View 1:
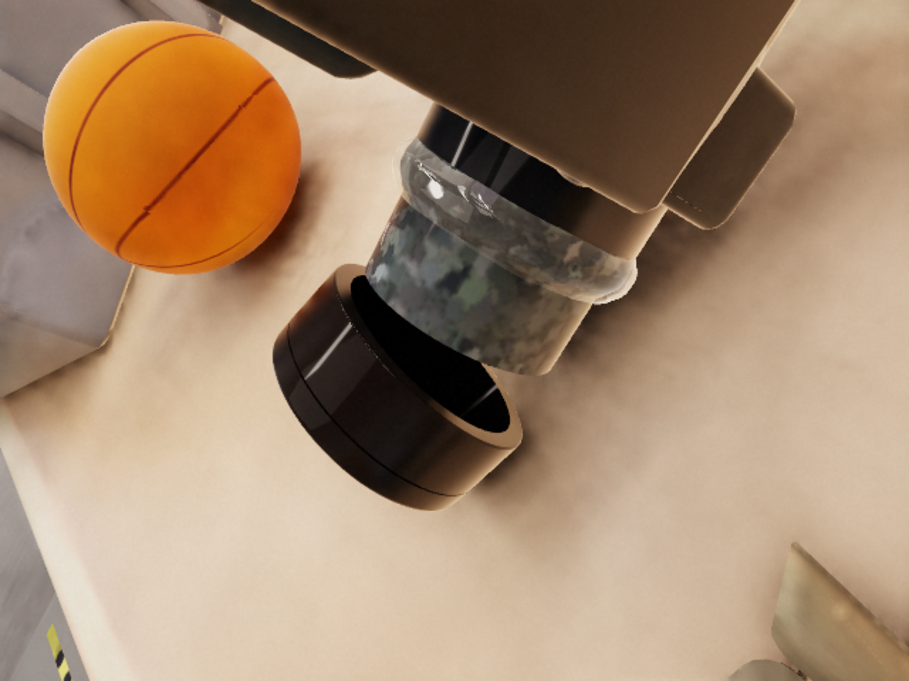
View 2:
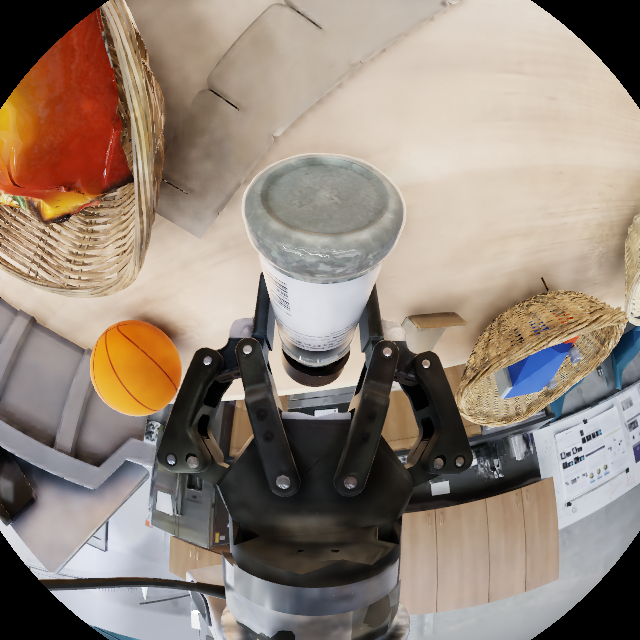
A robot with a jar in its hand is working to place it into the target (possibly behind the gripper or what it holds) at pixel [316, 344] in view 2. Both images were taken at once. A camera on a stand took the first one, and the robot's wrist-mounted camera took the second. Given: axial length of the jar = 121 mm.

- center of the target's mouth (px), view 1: (433, 350)
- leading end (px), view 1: (461, 313)
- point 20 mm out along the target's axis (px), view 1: (504, 279)
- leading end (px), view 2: (315, 337)
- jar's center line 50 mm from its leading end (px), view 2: (317, 303)
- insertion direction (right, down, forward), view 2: [-0.15, 0.61, 0.78]
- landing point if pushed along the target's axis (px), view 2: (313, 344)
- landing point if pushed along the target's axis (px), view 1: (430, 344)
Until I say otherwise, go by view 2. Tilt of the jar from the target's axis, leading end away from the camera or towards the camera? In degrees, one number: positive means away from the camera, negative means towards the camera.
15
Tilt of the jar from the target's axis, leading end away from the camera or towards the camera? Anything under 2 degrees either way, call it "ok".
away
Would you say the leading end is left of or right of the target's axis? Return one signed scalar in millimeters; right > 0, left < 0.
-1.9
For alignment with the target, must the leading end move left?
no
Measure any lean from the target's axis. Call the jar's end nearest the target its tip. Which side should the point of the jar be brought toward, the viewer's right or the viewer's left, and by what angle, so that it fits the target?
The viewer's left, 3°
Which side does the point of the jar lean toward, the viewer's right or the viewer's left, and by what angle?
The viewer's right, 3°
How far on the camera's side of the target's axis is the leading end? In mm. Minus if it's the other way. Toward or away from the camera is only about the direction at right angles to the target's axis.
0.5
